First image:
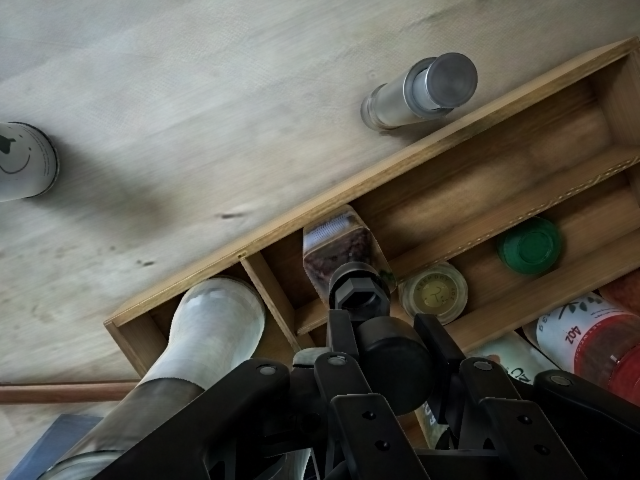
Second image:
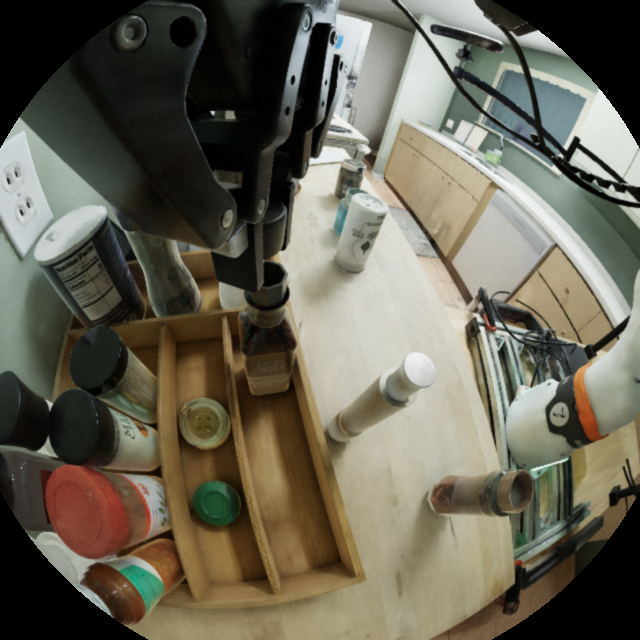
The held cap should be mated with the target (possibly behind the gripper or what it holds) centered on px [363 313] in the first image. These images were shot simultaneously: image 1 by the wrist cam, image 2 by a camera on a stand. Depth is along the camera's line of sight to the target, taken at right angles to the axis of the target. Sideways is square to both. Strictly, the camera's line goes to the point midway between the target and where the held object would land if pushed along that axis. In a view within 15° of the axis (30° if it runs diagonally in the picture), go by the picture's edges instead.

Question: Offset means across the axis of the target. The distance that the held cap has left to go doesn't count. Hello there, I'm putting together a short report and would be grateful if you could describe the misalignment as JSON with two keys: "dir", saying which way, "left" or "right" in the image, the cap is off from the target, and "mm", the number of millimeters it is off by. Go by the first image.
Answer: {"dir": "right", "mm": 2}
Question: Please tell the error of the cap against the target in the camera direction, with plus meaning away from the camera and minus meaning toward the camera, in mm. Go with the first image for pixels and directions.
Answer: +7 mm
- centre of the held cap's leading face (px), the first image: (383, 352)
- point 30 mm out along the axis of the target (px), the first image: (375, 346)
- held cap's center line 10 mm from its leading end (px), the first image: (389, 366)
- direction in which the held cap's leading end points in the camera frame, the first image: [-0.04, -0.22, 0.97]
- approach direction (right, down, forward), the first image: [-0.04, -0.21, 0.98]
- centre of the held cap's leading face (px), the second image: (254, 242)
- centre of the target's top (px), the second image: (267, 273)
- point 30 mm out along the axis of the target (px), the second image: (269, 227)
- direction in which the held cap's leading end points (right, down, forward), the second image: [-0.16, 0.56, 0.81]
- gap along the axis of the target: 23 mm
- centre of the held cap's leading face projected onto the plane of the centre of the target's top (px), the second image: (254, 276)
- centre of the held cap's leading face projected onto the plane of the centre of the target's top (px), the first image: (373, 326)
